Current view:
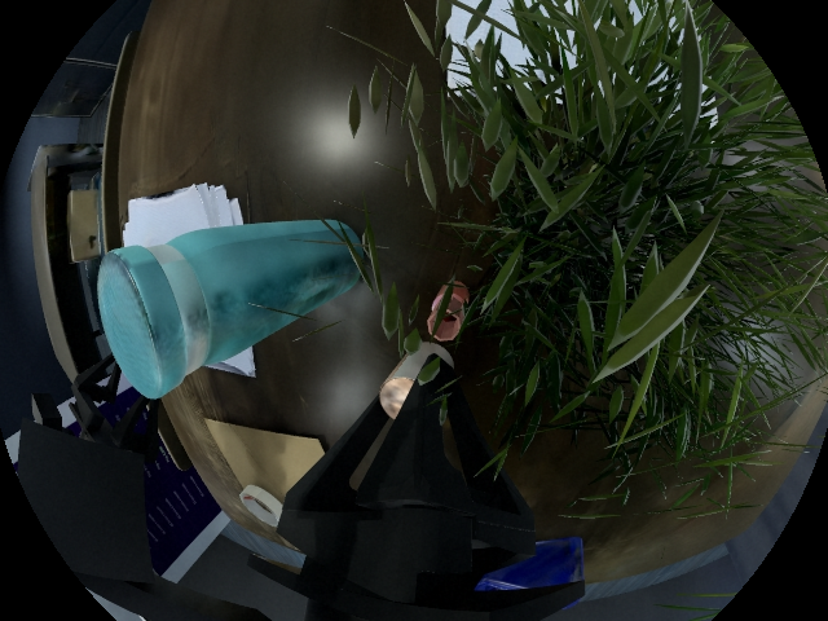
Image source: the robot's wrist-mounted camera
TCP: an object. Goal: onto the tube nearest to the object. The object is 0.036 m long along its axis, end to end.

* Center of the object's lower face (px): (429, 364)
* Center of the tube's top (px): (443, 325)
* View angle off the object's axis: 33 deg
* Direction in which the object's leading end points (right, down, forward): [0.32, -0.31, 0.89]
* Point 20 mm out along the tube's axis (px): (439, 338)
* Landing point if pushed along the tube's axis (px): (437, 342)
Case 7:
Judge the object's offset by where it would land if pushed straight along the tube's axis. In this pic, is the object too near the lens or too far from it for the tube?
Too far
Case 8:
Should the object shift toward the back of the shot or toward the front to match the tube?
Toward the front
